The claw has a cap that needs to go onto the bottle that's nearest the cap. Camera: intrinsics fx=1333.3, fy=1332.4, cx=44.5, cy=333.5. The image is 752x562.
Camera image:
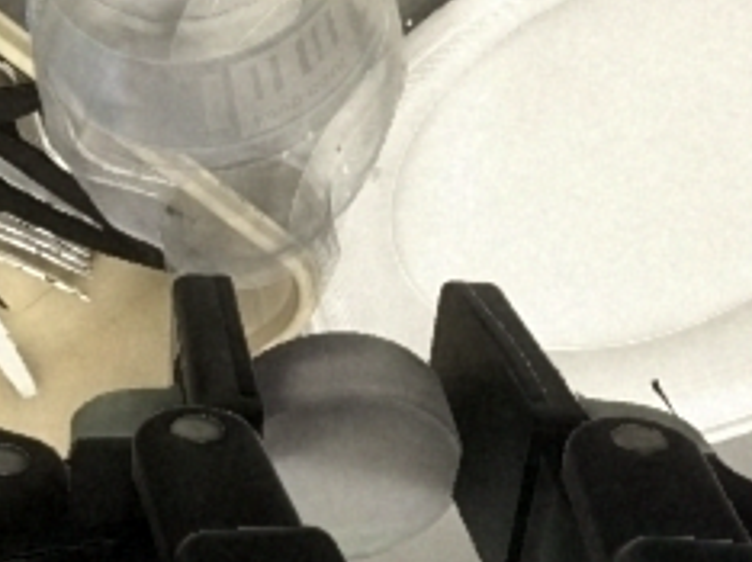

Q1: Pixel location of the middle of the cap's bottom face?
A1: (325, 417)
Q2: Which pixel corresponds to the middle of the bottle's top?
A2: (252, 268)
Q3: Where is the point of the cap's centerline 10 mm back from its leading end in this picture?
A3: (337, 474)
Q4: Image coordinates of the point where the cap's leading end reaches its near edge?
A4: (309, 330)
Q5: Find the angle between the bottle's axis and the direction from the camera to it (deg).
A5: 43.7°
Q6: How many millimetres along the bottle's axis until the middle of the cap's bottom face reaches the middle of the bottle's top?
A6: 26.8 mm
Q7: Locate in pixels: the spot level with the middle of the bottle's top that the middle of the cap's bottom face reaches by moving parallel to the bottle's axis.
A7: (294, 272)
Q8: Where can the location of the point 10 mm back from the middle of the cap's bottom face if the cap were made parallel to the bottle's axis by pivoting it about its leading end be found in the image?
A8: (338, 479)
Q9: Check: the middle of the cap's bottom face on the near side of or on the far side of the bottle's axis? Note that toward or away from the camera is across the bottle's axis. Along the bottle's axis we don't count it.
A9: Far side
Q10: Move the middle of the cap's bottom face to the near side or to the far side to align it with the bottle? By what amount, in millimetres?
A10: Near side, 2.4 mm
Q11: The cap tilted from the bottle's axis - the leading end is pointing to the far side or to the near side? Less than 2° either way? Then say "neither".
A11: Far side
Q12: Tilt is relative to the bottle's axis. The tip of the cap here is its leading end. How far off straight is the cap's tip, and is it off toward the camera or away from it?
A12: 5.8°, away from the camera
